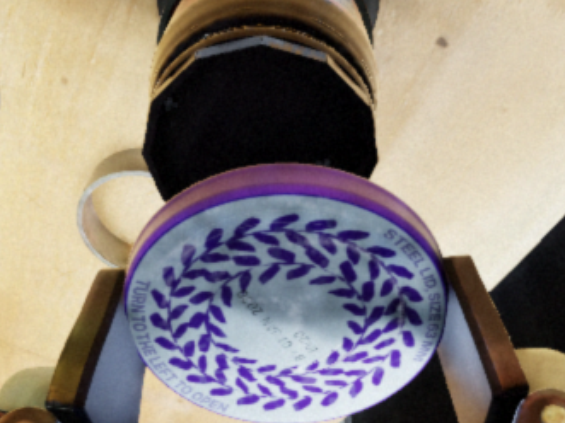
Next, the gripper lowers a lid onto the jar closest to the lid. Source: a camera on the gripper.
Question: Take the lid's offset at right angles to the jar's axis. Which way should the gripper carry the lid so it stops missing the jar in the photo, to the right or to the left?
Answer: It should carry it to the left.

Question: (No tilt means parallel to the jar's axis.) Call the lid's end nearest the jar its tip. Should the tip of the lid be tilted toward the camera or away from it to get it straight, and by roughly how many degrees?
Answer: Toward the camera, 7°

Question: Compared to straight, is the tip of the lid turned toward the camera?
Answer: No

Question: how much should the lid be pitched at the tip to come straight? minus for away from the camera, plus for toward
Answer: +7°

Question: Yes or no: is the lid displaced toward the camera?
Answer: No

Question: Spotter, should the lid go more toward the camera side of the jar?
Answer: Yes
